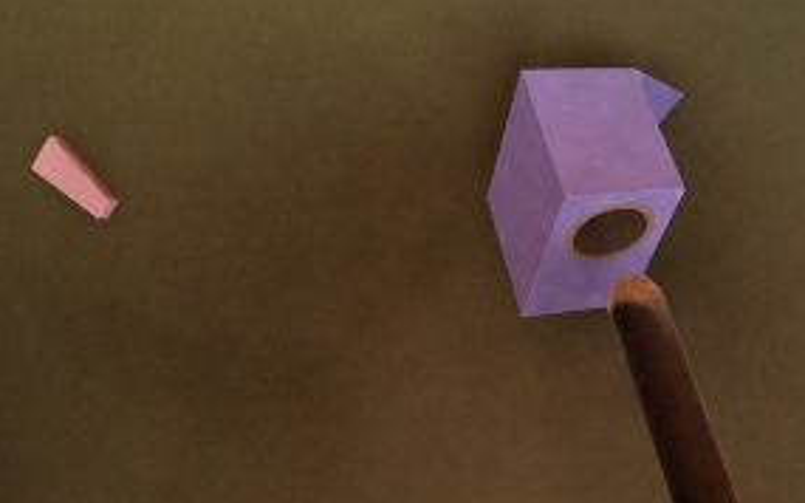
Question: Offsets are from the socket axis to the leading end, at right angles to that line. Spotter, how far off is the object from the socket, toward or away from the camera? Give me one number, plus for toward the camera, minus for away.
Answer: +6 mm
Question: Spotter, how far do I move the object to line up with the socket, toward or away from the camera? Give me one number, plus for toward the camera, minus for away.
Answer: -6 mm
